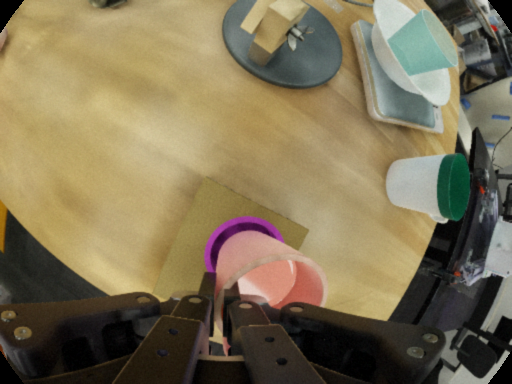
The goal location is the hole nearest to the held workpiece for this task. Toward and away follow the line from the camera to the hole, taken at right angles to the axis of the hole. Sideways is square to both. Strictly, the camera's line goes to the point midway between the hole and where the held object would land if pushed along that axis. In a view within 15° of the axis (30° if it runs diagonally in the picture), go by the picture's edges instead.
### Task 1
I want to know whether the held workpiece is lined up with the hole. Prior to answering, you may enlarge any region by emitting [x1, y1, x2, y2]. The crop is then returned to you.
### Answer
[170, 210, 320, 360]
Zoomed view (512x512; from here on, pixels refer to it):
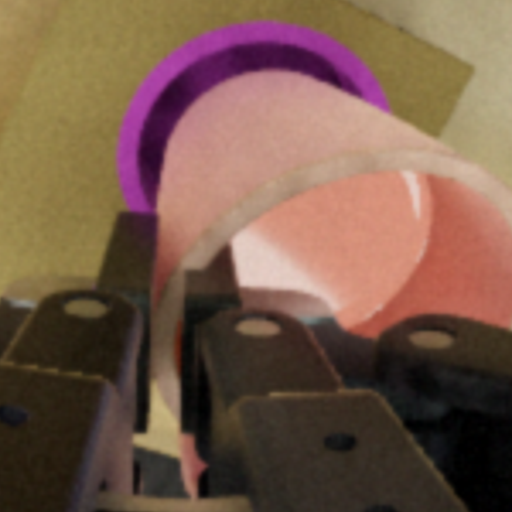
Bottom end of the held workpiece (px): (264, 164)
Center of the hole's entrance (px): (260, 159)
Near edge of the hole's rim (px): (211, 52)
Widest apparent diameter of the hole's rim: 241 px
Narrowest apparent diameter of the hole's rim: 218 px
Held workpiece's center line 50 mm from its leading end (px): (330, 280)
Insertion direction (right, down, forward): [-0.22, -0.08, 0.97]
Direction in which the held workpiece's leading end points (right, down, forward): [-0.26, -0.11, 0.96]
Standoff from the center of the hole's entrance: 3.7 mm
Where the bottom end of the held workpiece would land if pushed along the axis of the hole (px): (262, 158)

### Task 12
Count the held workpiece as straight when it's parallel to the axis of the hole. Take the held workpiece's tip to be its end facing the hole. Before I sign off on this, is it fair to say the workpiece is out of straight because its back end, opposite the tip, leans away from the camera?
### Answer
Yes

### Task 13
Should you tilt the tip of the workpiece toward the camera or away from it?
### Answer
away

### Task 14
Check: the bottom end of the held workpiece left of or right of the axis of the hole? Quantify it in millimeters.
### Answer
Right, 0.6 mm

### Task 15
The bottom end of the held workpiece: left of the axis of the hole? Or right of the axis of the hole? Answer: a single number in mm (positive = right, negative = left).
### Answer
0.6
